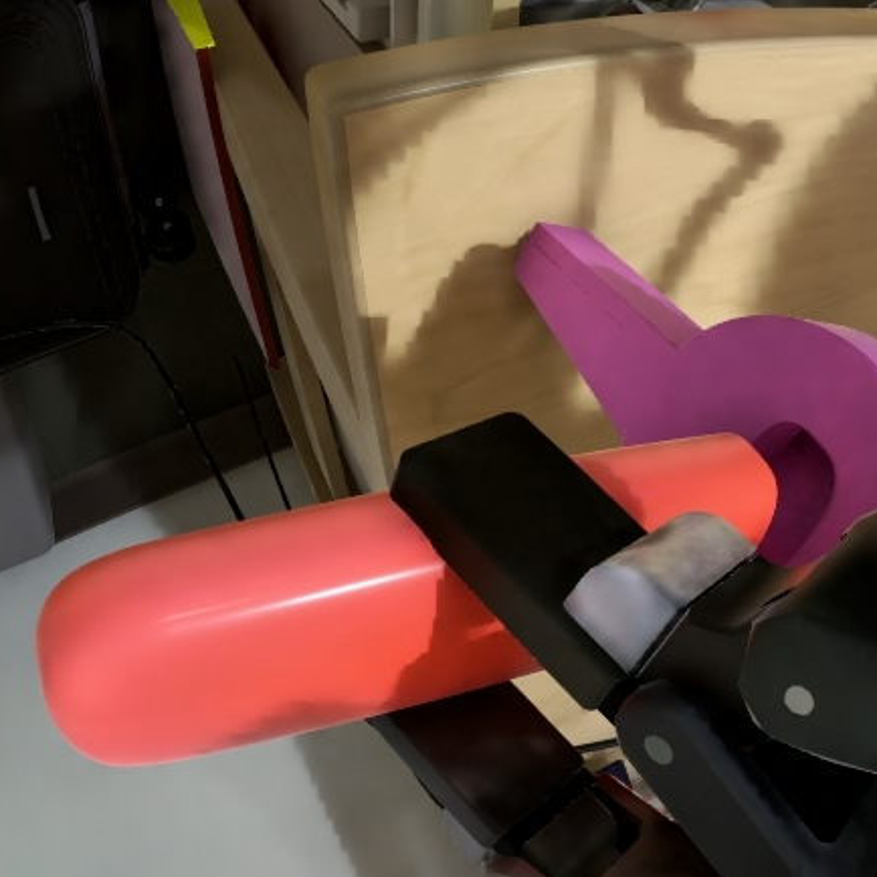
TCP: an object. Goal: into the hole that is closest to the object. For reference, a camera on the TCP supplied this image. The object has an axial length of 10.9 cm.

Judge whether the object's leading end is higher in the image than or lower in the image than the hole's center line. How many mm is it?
0.7 mm lower
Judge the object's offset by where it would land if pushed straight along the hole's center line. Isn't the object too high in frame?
No
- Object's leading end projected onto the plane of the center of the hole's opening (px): (742, 529)
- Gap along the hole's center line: 11.7 mm
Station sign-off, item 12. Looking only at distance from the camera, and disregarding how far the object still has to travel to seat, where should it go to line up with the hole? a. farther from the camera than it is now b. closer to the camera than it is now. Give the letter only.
b
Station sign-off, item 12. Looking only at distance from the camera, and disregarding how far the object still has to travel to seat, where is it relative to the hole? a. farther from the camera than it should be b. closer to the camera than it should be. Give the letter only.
a
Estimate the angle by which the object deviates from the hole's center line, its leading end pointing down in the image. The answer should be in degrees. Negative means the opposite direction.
-3
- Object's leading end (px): (702, 536)
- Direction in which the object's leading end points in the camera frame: [0.76, -0.15, 0.63]
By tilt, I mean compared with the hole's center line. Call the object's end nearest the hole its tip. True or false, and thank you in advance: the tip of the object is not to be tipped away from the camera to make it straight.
False
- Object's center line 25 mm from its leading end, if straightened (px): (598, 555)
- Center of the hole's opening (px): (752, 523)
